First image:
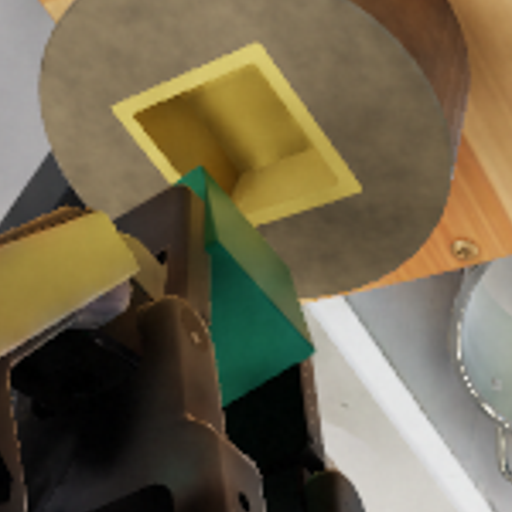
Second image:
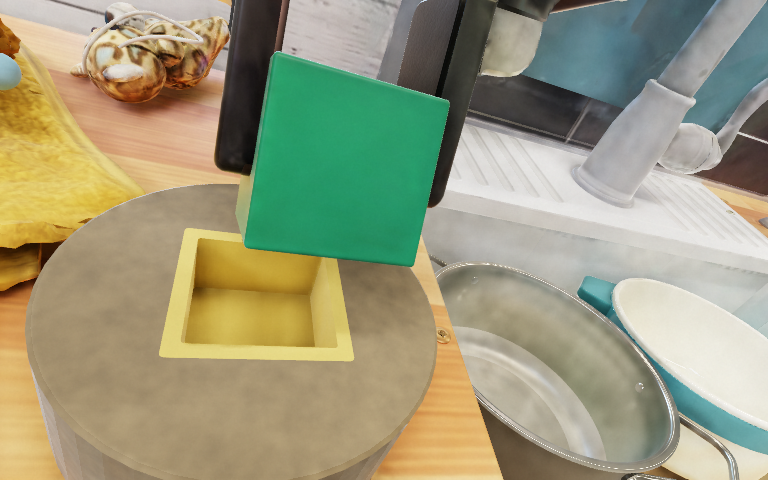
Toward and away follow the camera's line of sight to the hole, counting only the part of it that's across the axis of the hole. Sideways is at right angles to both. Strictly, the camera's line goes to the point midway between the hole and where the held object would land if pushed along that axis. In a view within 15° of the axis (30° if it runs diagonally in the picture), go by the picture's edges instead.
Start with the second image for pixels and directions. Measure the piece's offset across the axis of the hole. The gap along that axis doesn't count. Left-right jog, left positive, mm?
8 mm
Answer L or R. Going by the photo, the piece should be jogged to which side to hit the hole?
L
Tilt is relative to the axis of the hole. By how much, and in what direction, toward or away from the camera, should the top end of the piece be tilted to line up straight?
28° toward the camera
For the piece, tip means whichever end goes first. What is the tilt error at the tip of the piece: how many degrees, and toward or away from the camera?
28° toward the camera
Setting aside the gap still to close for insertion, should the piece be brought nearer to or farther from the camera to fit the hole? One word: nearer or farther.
farther
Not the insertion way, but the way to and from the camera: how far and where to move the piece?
7 mm farther from the camera
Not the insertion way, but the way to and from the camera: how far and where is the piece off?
7 mm too close to the camera
